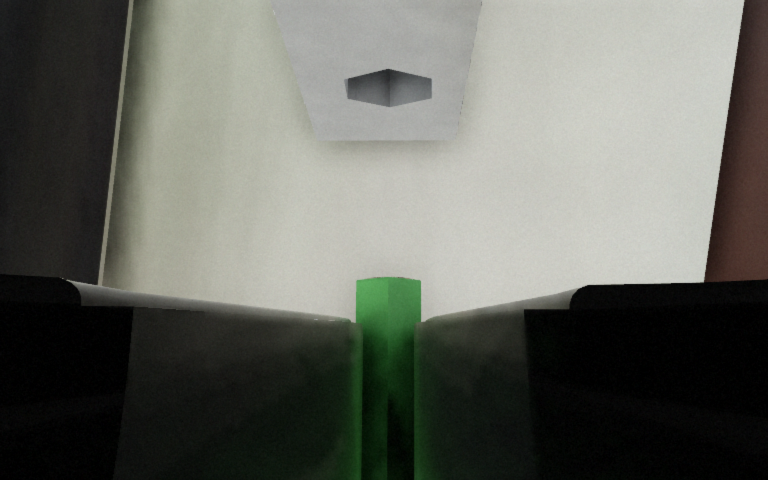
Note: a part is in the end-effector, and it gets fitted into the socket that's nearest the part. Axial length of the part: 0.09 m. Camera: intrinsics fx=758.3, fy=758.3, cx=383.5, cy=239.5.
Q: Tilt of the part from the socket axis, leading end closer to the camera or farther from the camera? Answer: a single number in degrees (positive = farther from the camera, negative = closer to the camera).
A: 0.9
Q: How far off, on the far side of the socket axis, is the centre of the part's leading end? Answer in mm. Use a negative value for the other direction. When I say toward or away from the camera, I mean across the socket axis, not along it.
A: -2
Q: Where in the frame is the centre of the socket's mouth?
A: (389, 89)
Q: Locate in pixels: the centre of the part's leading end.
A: (389, 281)
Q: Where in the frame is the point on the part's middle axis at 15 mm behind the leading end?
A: (388, 426)
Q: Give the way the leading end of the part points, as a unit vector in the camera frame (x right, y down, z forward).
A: [0.01, -0.97, 0.22]
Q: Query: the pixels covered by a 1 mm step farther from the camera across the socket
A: 3.5
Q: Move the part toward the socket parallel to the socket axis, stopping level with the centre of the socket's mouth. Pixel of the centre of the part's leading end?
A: (390, 83)
